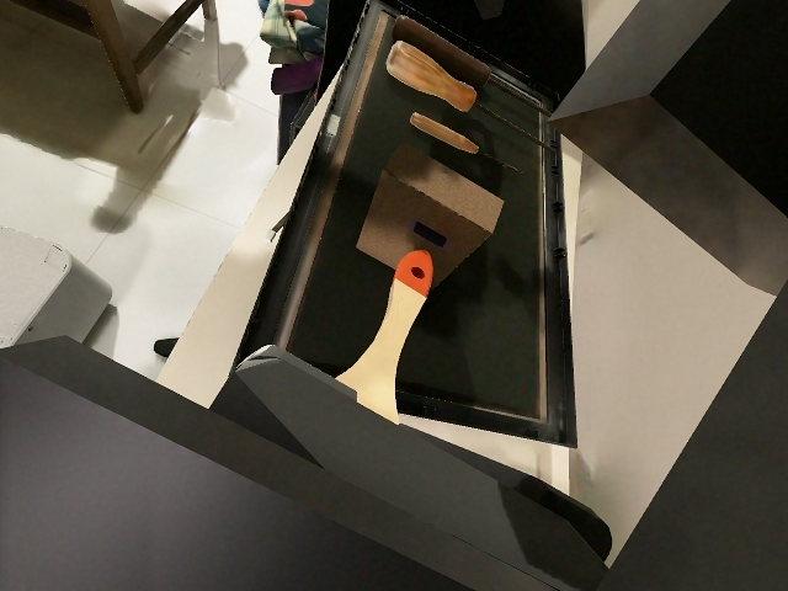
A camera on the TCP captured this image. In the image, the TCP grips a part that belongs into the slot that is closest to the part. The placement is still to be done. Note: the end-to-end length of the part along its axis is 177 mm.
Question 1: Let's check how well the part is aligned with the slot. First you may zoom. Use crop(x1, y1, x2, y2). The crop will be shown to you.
crop(270, 190, 470, 390)
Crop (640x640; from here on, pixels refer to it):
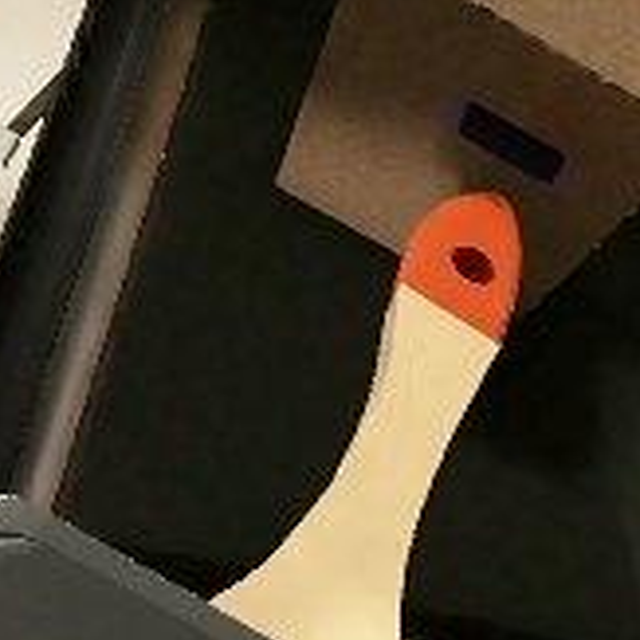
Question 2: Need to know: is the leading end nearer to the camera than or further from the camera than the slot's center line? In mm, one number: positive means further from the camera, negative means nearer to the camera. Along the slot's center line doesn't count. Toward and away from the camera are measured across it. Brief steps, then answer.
Leading end at (495, 205), slot at (510, 144)
Gap along the axis ≈ 16.0 mm
Pushed straight in, it lands at (522, 148)
Its miss has a component of 1.7 px nearer to the camera
Scale that way ≈ 3.11 px/mm
Offset = 1.7 / 3.11 = 0.5 mm
Answer: -0.5
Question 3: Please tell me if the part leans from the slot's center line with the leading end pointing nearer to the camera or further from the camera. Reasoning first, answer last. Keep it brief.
If it were straight, the part would be seen about 55° from end-on
It's seen about 41° from end-on
Its tail end leans 55 - 41 = 14° nearer to the camera, so its leading end points further from the camera
Answer: further
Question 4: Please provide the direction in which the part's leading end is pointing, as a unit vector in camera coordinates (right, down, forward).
[0.36, -0.69, 0.63]
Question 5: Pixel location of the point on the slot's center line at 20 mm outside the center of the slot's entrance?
(475, 216)
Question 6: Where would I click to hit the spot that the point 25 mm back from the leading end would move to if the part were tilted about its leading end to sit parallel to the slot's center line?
(448, 304)
